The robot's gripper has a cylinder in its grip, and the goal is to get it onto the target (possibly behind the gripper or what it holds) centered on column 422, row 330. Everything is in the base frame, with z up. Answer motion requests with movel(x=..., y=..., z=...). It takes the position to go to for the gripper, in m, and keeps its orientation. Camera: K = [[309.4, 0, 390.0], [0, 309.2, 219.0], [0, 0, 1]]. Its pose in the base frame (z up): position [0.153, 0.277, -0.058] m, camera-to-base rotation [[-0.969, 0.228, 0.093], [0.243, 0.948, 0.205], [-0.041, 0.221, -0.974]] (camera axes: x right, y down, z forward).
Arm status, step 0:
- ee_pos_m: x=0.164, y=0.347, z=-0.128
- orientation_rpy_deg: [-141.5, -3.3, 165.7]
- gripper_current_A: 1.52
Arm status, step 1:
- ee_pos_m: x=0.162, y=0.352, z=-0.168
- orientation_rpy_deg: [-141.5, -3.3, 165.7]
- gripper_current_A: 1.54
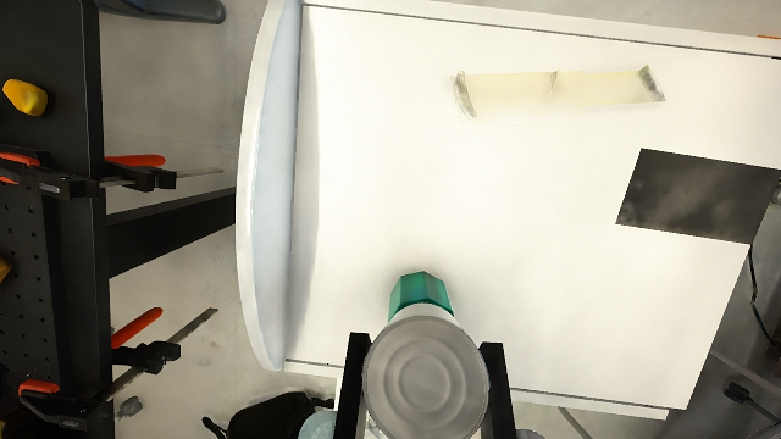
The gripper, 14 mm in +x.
movel(x=0.176, y=0.352, z=-0.168)
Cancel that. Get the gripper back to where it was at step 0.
movel(x=0.164, y=0.347, z=-0.128)
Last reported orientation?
[-141.5, -3.3, 165.7]
